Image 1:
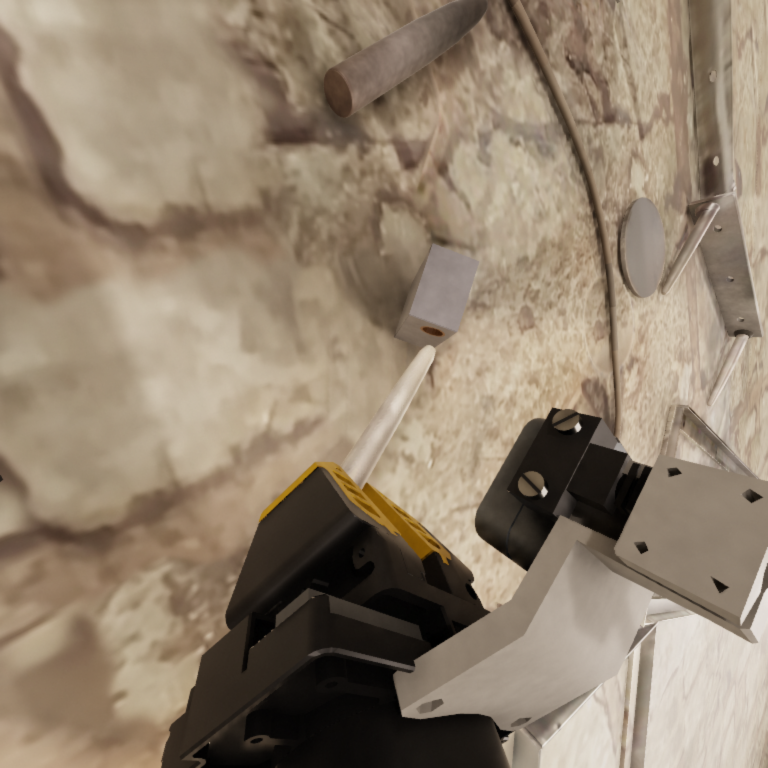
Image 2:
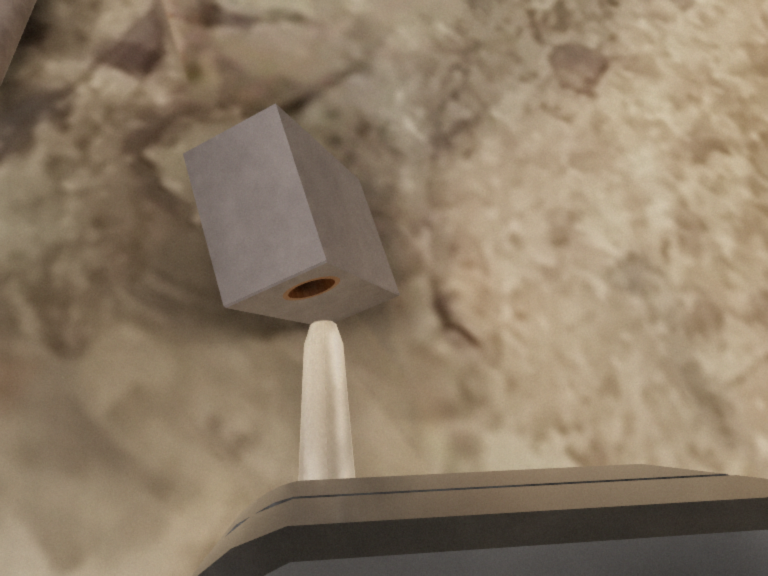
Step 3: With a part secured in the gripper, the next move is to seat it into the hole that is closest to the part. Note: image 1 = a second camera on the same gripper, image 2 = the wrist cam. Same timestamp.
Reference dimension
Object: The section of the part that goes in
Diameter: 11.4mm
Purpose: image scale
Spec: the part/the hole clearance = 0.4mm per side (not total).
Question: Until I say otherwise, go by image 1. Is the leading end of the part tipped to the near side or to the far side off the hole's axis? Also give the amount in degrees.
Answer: far side, 9 degrees
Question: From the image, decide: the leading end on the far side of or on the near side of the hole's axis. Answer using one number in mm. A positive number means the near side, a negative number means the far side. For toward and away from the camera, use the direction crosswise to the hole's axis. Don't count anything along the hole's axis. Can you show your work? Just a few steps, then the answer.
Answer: Image 1: leading end at (431, 347), hole at (432, 331)
Image 2: leading end at (323, 322), hole at (311, 288)
Let g be the gap along the axis, d the offset away from image 1's camera, and s the offset to the right in image 1
s ≈ 2.1 mm
In image 1 it looks 8.7 mm out along the axis: 0.95 g + 0.3 d = 8.7
In image 2 it looks 0.2 mm across the axis (right is positive): 0.54 d + 0.84 s = 0.2
Solving: g = 10.1 mm, d = -2.9 mm
Answer: 2.9
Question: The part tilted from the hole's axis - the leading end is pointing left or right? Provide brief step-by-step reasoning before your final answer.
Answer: Leading end at (431, 347)
50 mm back along its center line: (385, 421)
If it were straight, that would be at (404, 431)
The difference has a component of 21.2 px left
At about 1.85 px/mm, that's 21.2 / 1.85 = 11.5 mm
Its tail end leans asin(11.5 / 50) = 13° that way, so its leading end points right
Answer: right
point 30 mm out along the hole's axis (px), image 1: (416, 380)
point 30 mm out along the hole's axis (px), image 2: (347, 403)
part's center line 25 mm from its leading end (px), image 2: (325, 429)
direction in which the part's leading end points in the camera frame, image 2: [-0.05, -0.96, 0.28]
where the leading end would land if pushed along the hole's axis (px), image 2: (311, 284)
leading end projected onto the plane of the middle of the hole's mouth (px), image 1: (436, 331)
